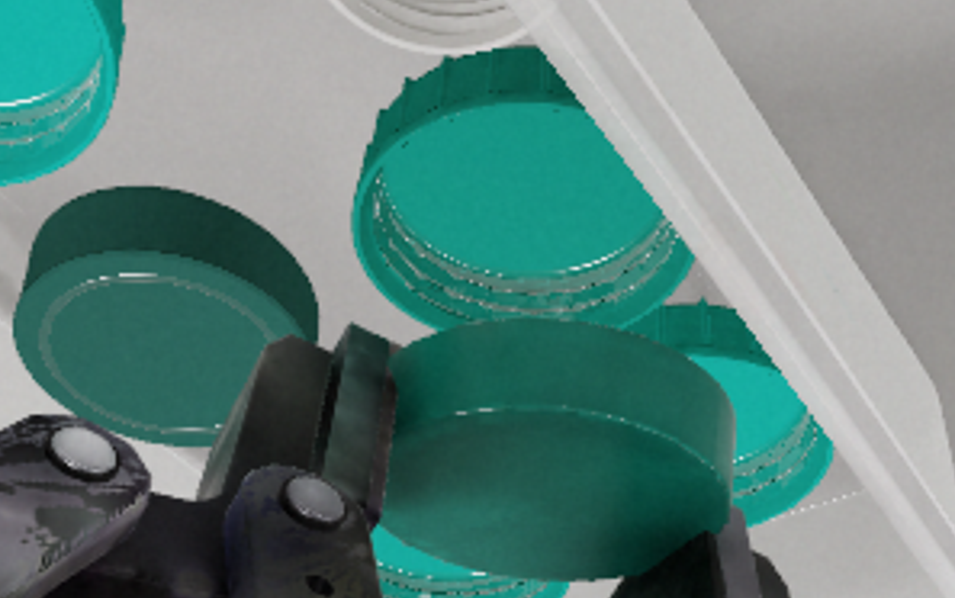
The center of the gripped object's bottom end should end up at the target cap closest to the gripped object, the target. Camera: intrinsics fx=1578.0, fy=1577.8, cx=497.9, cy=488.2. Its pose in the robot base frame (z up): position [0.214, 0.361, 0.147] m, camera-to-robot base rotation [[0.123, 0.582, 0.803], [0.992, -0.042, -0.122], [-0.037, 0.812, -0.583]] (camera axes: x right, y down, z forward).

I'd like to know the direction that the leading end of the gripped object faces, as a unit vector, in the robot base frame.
[-0.13, 0.07, -0.99]
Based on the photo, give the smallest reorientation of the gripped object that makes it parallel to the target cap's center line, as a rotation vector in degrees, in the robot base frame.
[-4, -8, 0]
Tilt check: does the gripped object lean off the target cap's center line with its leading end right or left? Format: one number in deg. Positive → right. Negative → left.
2.8
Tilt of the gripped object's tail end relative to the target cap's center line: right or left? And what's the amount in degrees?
Left, 2.8 degrees
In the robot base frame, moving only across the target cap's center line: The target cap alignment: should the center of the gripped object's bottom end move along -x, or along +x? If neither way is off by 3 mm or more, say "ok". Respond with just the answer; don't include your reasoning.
-x
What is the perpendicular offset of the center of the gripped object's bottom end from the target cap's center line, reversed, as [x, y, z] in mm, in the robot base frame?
[-5.3, -2.5, 0.0]
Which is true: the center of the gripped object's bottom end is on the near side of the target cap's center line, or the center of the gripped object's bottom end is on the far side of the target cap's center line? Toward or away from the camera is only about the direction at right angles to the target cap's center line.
Far side
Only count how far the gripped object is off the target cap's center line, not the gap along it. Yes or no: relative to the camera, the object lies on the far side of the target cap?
Yes
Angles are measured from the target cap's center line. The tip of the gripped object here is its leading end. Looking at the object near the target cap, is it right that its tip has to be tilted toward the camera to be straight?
No
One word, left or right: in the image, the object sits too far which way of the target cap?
right
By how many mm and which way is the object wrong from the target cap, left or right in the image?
3.2 mm right
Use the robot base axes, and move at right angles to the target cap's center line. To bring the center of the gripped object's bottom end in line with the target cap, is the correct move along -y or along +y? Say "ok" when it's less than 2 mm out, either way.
-y
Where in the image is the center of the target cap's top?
(525, 238)
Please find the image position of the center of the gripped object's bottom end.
(548, 422)
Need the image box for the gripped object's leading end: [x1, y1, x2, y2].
[363, 317, 735, 507]
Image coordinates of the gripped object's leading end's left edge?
(361, 408)
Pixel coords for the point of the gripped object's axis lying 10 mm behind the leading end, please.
(541, 502)
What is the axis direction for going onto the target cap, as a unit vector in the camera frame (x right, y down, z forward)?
[0.04, -0.81, 0.58]
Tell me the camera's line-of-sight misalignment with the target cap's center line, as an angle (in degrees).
45.3 degrees
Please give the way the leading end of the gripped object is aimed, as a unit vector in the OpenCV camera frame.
[0.09, -0.88, 0.46]
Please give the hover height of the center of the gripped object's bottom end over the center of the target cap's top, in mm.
23.4 mm
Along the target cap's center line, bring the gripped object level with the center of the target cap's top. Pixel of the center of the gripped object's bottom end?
(551, 268)
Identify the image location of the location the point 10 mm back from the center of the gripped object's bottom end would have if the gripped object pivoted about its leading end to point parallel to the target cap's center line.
(546, 495)
